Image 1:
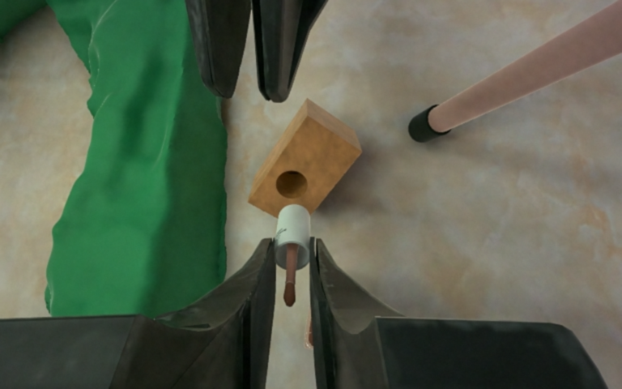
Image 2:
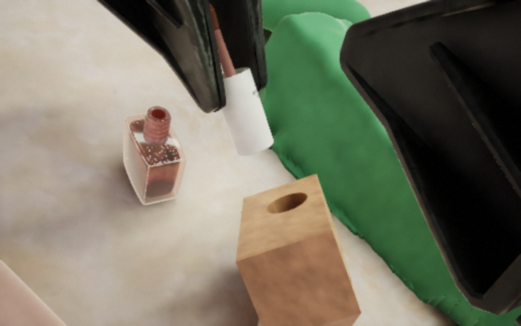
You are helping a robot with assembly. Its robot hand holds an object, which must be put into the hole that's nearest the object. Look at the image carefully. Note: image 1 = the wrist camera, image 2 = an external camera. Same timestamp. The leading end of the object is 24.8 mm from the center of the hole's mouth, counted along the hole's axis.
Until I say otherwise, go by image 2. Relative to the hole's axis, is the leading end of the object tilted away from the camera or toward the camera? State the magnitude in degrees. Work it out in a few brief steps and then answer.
If it were straight, the object would be seen about 76° from end-on
It's seen about 73° from end-on
Its tail end leans 76 - 73 = 3° toward the camera, so its leading end points away from the camera
Answer: 3 degrees away
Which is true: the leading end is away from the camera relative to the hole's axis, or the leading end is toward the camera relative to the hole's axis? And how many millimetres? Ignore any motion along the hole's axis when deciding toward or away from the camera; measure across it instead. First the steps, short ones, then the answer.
Image 2: leading end at [255, 148], hole at [286, 202]
Image 1: leading end at [294, 217], hole at [291, 184]
Let g be the gap along the axis, d the offset away from image 2's camera, and s the offset to the right in image 2
s ≈ -4.0 mm
In image 2 it looks 24.3 mm out along the axis: 0.94 g + 0.35 d = 24.3
In image 1 it looks 15.8 mm out along the axis: 0.48 g + 0.81 d - 0.35 s = 15.8
Solving: g = 24.7 mm, d = 3.2 mm
Answer: 3.2 mm away
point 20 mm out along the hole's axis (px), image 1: [290, 204]
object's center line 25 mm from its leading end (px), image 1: [292, 247]
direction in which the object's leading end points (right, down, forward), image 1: [-0.01, -0.45, 0.89]
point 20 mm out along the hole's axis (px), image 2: [270, 158]
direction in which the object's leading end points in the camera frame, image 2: [0.31, 0.90, 0.31]
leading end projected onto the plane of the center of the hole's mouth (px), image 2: [276, 203]
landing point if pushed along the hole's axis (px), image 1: [295, 192]
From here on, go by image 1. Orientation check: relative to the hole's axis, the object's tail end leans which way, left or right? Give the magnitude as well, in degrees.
0 degrees
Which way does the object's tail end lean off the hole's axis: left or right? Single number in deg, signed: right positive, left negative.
0
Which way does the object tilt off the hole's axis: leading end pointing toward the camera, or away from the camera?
away
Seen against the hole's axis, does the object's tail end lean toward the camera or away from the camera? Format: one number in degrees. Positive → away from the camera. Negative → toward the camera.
-3
